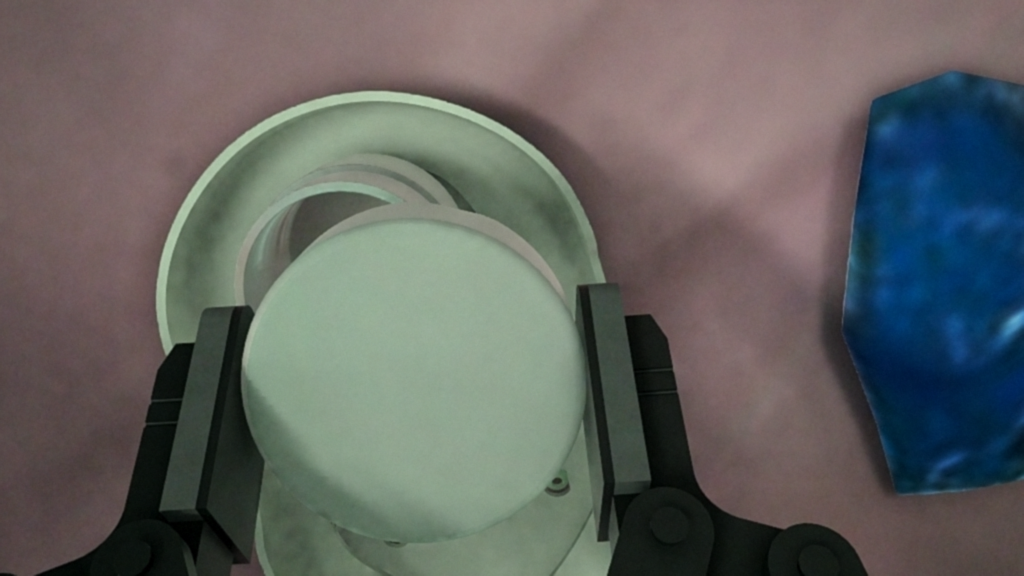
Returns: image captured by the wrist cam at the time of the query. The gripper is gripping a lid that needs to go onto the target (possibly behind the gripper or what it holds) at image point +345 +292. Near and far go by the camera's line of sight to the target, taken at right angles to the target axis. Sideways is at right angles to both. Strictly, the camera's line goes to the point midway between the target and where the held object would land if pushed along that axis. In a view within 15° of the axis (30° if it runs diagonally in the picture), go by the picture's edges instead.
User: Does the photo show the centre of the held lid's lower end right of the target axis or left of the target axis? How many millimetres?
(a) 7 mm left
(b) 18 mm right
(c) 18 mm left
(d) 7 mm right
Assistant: b
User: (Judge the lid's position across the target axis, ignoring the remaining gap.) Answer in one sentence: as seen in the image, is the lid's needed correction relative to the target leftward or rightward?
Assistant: Its needed correction is leftward.
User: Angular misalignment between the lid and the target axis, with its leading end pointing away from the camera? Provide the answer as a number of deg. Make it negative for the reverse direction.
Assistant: 0
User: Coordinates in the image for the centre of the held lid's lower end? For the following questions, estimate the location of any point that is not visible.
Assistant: [423, 353]
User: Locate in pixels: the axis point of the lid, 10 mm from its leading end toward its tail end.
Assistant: [418, 372]
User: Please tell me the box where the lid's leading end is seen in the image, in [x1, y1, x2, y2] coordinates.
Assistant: [267, 203, 575, 492]
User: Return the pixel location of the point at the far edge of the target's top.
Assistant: [305, 388]
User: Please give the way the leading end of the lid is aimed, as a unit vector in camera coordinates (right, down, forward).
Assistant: [-0.03, -0.25, 0.97]
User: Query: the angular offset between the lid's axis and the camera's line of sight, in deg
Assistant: 19
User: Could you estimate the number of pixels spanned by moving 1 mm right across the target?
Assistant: 5.0
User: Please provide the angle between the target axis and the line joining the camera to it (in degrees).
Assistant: 17
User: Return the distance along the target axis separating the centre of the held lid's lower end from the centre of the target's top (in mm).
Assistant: 23
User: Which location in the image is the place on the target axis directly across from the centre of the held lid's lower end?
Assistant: [324, 324]
